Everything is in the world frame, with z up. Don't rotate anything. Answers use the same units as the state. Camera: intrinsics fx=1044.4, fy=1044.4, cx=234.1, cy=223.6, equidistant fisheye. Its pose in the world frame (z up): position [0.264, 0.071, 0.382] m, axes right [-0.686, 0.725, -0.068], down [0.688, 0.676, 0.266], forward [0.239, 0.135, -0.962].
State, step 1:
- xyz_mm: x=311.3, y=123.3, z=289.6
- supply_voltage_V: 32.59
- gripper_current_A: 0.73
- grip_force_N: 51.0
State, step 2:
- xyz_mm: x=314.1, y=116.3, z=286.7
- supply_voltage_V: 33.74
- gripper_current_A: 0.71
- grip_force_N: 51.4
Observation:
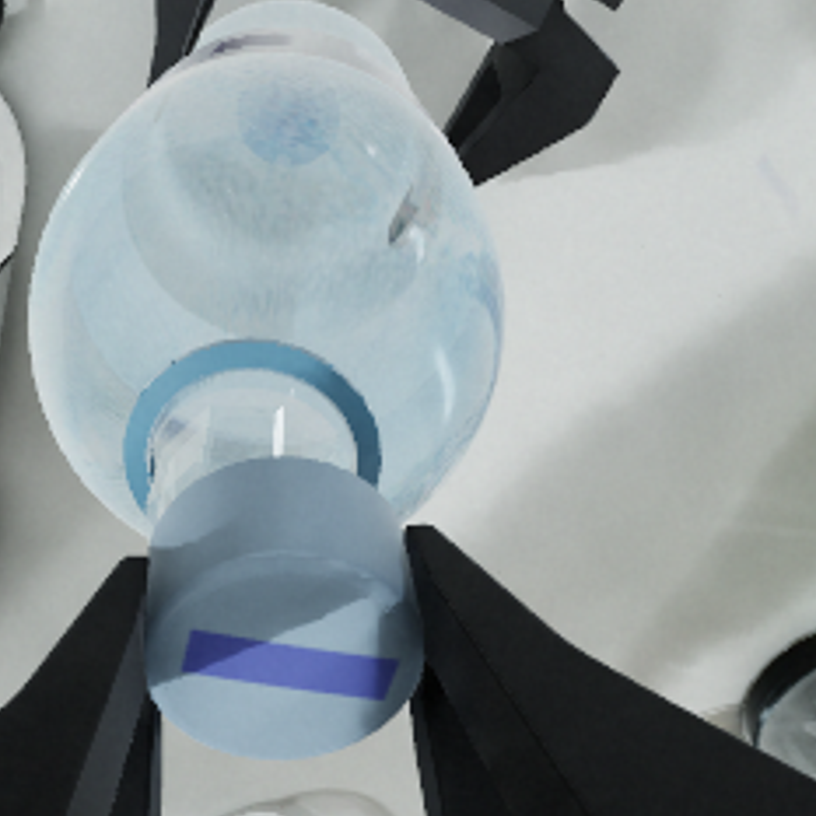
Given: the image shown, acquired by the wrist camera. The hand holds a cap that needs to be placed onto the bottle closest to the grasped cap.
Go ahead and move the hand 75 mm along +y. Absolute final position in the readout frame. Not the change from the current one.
x=314.1, y=191.3, z=286.7

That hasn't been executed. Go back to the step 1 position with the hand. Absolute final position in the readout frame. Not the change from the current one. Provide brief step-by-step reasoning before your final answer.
Now at x=314.1, y=116.3, z=286.7
Move by x=-2.8, y=7.0, z=2.9
x: 314.1 - 2.8 = 311.3
y: 116.3 + 7.0 = 123.3
z: 286.7 + 2.9 = 289.6
So: x=311.3, y=123.3, z=289.6

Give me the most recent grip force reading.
51.4 N

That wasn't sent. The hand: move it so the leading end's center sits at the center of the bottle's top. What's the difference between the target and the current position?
x=1.5, y=-4.1, z=-2.1
